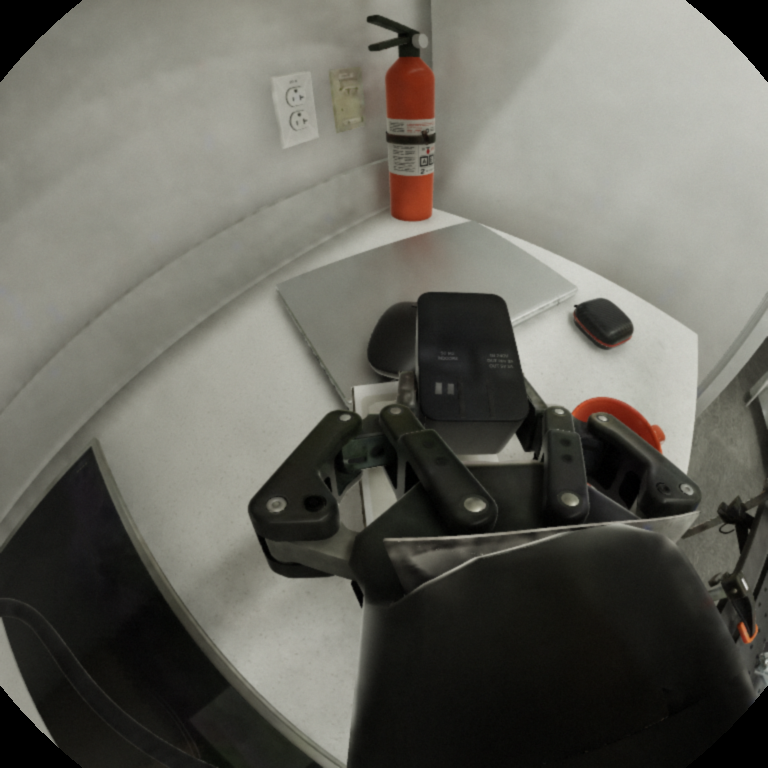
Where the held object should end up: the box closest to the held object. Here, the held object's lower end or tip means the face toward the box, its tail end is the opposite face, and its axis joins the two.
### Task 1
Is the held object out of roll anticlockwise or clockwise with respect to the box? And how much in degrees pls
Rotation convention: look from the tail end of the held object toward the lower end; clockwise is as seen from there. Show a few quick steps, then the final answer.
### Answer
Across its lower end, its midline runs from (415, 390) to (498, 392)
Matched to the box, that would run from (416, 397) to (497, 386)
So it's rolled about 10° clockwise
=> 10° clockwise

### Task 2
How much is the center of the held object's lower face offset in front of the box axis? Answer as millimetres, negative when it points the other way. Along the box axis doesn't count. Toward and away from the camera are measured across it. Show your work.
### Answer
Lower end at (457, 391), box at (429, 465)
Gap along the axis ≈ 32.0 mm
Pushed straight on, it lands at (451, 421)
Its miss has a component of 48.4 px away from the viewer
Scale that way ≈ 1.45 px/mm
Offset = 48.4 / 1.45 = 33.4 mm
=> -33.4

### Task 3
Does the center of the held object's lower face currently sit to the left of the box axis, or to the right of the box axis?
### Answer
Right

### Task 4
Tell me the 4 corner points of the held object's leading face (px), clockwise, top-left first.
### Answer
(415, 338), (490, 340), (506, 454), (415, 455)

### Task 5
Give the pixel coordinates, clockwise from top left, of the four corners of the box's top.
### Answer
(350, 385), (470, 371), (526, 558), (368, 588)

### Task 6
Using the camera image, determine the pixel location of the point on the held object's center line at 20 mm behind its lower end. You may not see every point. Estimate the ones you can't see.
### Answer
(463, 371)

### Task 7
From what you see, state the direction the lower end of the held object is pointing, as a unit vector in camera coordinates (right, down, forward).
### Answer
[0.05, 0.53, 0.85]

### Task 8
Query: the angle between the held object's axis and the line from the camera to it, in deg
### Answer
32

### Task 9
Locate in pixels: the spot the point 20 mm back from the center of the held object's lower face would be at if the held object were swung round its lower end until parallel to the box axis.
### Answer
(463, 368)
